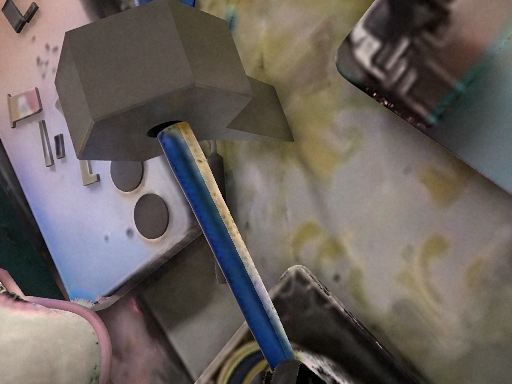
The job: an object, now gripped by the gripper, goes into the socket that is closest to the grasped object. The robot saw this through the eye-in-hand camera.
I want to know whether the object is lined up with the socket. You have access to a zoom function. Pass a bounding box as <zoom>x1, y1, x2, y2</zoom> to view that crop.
<zoom>80, 60, 290, 270</zoom>
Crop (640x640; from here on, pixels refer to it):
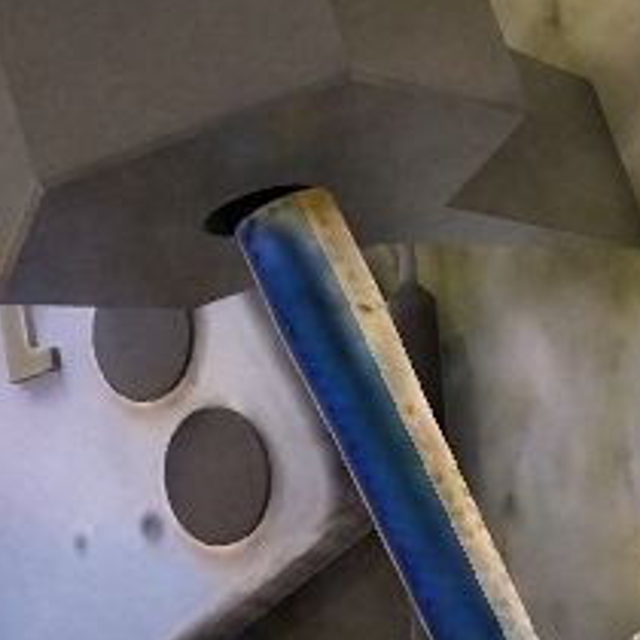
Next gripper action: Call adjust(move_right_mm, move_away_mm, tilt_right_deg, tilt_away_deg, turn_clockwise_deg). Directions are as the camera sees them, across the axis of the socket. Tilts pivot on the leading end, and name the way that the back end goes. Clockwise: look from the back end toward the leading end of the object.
adjust(-1.5, 7.2, -7, -3, 0)
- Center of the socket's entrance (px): (261, 211)
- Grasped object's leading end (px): (282, 212)
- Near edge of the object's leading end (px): (278, 198)
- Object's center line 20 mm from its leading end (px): (391, 443)
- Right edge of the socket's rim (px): (321, 192)
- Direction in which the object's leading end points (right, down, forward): [-0.43, -0.89, 0.10]
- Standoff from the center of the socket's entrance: 0.0031 m
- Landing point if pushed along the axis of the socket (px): (270, 177)
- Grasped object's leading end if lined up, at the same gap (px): (273, 245)
